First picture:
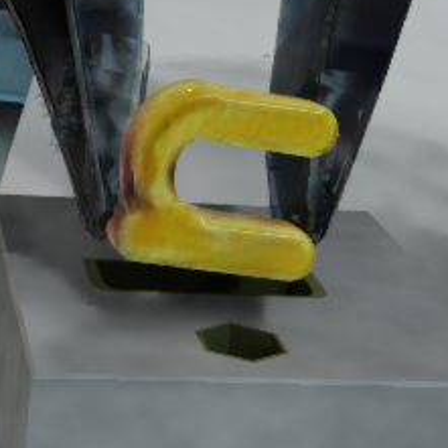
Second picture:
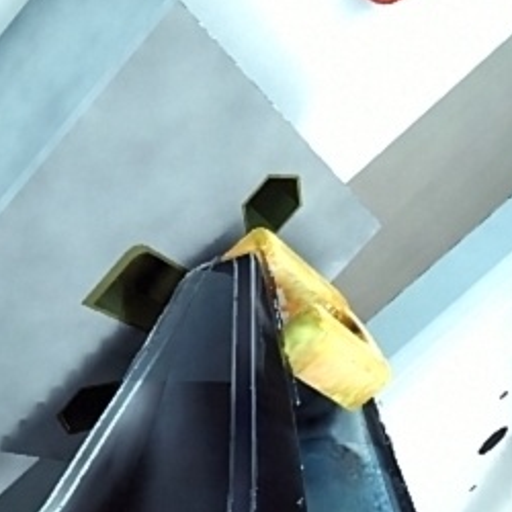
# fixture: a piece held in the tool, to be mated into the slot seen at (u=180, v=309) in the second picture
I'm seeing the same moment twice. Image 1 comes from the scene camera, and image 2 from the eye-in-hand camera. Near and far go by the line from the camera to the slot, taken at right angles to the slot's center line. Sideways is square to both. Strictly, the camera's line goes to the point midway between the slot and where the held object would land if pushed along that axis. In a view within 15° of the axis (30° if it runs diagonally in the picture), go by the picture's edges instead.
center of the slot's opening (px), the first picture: [204, 278]
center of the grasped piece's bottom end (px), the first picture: [206, 268]
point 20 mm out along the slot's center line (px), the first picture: [224, 127]
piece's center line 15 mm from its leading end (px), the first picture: [230, 142]
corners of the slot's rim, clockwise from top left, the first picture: [94, 259], [296, 267], [317, 296], [106, 289]
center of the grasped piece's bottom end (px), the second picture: [282, 272]
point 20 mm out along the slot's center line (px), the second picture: [252, 402]
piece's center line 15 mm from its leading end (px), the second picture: [331, 345]
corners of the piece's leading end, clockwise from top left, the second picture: [216, 252], [256, 216], [338, 288], [304, 317]
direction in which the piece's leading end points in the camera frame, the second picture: [-0.41, -0.64, 0.65]
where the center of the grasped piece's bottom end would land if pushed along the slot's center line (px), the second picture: [257, 246]
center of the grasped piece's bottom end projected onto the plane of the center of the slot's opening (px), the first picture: [200, 320]
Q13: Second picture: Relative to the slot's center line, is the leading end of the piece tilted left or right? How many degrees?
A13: 8° right
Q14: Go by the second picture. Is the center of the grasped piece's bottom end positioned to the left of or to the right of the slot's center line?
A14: right
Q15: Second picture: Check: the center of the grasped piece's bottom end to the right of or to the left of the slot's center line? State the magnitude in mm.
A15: 15 mm right
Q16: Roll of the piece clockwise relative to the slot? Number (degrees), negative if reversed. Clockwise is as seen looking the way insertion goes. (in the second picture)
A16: 1
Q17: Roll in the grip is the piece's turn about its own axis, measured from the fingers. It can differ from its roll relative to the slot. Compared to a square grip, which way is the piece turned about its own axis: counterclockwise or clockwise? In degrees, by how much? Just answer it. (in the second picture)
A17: 0°
